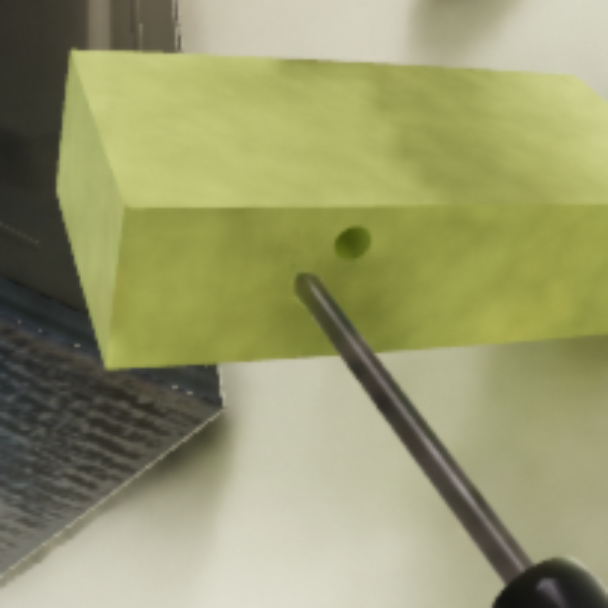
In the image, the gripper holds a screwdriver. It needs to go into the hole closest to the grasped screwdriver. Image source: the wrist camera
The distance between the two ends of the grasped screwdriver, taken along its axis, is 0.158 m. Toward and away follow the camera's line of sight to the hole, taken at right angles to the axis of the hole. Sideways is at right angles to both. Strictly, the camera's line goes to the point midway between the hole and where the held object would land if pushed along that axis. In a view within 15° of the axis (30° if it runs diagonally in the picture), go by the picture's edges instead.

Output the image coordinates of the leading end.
(290, 263)
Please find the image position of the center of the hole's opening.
(352, 243)
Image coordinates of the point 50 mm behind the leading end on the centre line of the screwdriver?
(464, 500)
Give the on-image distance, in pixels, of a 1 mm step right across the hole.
6.8
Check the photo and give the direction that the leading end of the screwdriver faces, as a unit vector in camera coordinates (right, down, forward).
[-0.41, -0.47, 0.78]
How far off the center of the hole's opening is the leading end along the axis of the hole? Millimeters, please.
2 mm
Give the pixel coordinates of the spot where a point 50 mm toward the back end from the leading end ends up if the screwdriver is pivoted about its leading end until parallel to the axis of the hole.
(436, 520)
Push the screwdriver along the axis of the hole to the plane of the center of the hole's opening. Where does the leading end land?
(286, 255)
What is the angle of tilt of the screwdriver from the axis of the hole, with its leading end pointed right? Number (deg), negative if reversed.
-4
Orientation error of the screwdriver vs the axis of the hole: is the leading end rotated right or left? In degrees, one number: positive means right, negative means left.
-4
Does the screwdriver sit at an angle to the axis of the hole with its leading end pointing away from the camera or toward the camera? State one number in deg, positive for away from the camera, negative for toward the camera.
0
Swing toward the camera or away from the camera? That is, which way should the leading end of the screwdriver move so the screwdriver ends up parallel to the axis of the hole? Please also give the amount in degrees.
0°
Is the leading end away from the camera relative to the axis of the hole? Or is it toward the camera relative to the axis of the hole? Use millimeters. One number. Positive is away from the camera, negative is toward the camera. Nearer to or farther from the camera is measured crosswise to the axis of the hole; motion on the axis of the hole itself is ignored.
-5
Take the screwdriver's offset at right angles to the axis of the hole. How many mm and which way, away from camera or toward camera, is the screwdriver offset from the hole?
5 mm toward the camera.
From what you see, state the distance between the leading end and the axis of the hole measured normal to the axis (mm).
10 mm
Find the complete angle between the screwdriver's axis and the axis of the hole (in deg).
4°
